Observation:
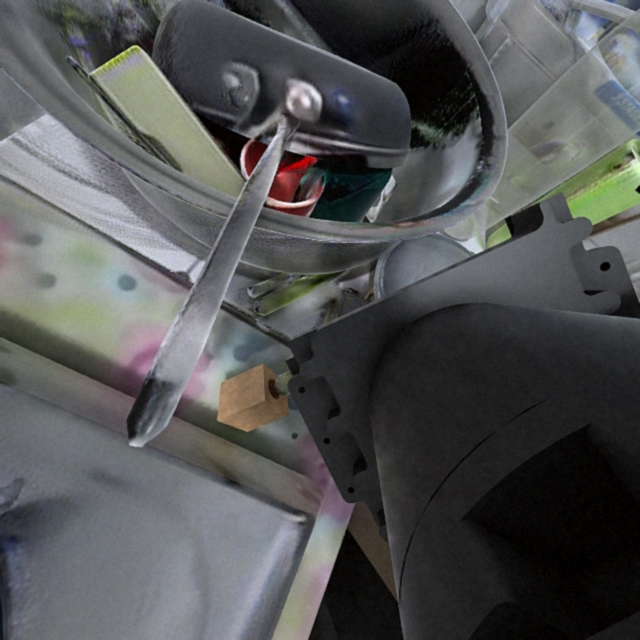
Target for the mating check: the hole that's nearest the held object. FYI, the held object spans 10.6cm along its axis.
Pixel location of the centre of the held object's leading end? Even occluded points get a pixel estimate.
[276, 387]
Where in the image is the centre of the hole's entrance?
[273, 388]
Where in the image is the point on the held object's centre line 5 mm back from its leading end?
[282, 385]
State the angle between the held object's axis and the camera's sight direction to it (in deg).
66°
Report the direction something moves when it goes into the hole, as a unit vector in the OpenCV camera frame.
[-0.89, 0.42, 0.15]
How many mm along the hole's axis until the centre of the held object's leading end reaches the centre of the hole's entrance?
1.3 mm
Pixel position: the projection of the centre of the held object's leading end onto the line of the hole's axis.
[275, 388]
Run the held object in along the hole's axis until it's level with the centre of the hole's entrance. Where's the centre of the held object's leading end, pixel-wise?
[274, 388]
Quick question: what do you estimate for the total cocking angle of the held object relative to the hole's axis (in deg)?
1°
